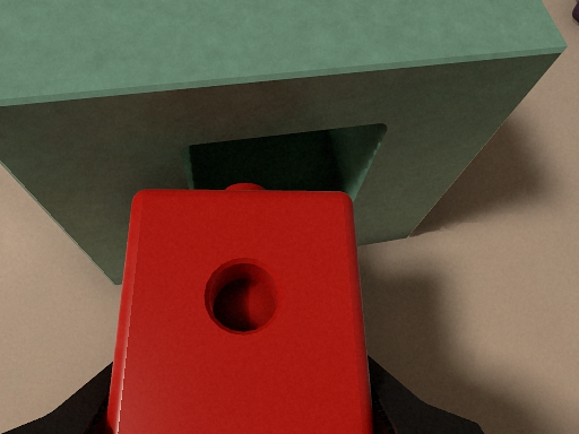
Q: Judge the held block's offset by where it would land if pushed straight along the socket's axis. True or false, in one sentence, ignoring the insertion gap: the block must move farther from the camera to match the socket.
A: True, it must move farther from the camera.
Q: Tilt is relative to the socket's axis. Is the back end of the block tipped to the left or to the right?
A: left
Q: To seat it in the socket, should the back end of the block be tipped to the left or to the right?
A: right
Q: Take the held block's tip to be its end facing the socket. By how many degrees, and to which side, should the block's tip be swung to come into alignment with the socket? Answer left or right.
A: 9 degrees, left
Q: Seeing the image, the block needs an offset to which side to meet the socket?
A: The right
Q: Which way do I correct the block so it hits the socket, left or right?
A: right
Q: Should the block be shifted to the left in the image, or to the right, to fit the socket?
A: It should be shifted to the right.
